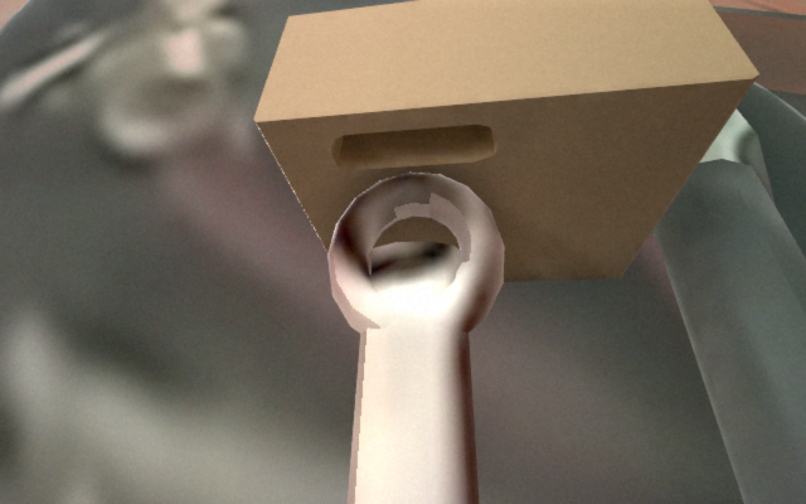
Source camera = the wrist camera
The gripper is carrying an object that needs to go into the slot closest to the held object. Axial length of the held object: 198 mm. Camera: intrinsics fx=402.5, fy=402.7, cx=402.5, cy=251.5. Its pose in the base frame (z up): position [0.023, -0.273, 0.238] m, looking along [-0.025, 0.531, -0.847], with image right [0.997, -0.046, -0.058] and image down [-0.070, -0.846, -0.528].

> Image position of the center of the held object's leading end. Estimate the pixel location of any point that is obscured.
[413, 175]
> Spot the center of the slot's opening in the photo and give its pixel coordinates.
[412, 148]
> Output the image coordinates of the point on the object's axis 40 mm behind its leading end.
[409, 437]
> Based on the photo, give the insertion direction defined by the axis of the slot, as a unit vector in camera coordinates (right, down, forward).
[0.04, -0.85, 0.53]
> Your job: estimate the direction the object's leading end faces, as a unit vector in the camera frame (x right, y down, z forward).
[0.03, -0.87, 0.50]
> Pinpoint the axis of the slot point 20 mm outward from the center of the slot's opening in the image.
[409, 253]
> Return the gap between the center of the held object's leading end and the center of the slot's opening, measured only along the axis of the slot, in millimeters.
2.6 mm
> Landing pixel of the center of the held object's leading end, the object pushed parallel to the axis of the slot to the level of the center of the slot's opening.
[413, 164]
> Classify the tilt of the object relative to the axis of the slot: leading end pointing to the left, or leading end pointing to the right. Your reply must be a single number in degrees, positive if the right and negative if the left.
-1
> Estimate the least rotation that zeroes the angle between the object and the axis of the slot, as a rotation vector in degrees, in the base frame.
[-2, 0, 0]
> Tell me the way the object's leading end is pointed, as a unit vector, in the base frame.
[0.07, 1.00, 0.04]
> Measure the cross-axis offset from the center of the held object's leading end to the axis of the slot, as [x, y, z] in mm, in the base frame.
[-0.1, 0.0, 3.5]
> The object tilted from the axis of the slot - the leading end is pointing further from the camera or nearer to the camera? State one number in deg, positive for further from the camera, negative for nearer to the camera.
-2
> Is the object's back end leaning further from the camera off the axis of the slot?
yes
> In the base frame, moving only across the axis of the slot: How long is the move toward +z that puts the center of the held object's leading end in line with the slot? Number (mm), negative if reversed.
3.5
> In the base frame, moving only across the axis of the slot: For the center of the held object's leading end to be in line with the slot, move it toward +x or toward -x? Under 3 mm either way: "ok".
ok
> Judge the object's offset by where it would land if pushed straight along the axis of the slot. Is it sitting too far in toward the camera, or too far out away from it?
Too far out away from it
